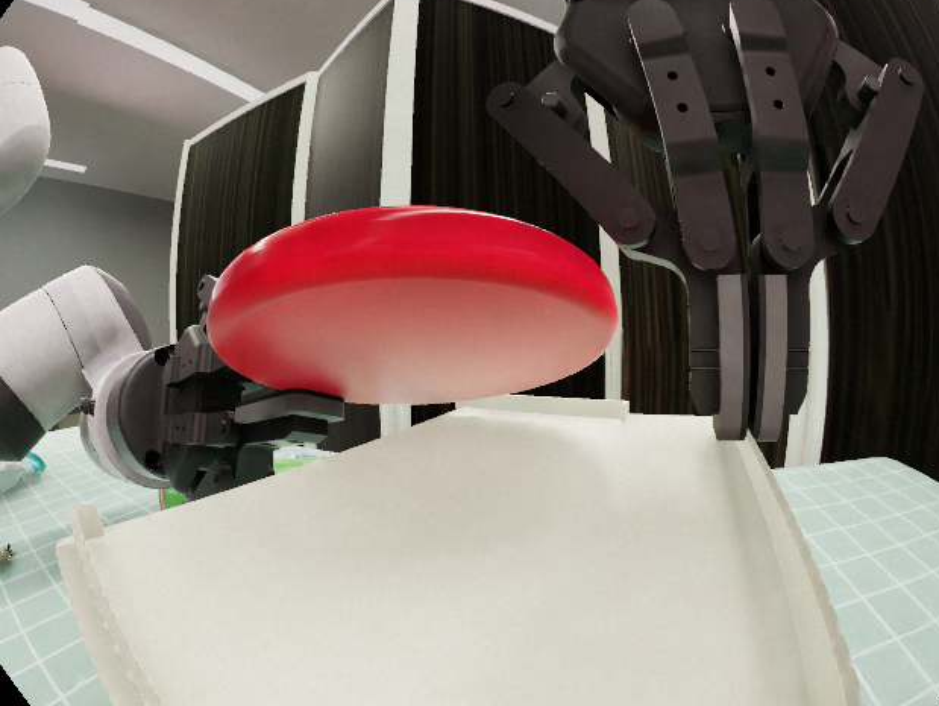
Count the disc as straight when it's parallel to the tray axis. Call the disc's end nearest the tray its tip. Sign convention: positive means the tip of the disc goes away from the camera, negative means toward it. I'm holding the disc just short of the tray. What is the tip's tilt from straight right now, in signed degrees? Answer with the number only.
-22

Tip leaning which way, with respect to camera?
Toward the camera.

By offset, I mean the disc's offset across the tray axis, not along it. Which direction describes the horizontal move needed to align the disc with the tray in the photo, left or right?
Right

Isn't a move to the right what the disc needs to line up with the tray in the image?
Yes

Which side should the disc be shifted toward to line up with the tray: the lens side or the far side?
the lens side
